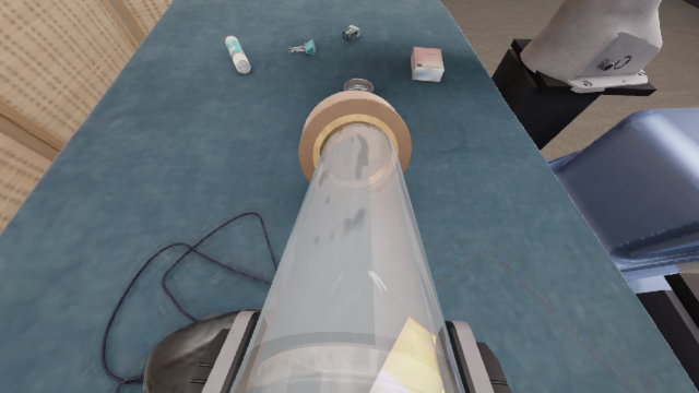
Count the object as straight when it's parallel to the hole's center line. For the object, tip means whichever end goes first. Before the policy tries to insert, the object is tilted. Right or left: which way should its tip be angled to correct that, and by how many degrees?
Left, 7 degrees

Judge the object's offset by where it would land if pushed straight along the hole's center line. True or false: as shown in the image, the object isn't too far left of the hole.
True

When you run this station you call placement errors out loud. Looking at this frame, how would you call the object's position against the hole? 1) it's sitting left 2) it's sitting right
2

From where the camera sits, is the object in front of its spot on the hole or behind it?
in front

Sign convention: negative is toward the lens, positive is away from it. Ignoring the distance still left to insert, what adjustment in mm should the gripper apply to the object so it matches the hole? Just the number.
4

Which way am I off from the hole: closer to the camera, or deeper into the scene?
Closer to the camera.

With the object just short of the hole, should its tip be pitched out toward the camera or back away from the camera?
Out toward the camera

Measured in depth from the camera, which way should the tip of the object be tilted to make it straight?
Toward the camera

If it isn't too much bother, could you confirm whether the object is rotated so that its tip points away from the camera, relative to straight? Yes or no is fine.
Yes
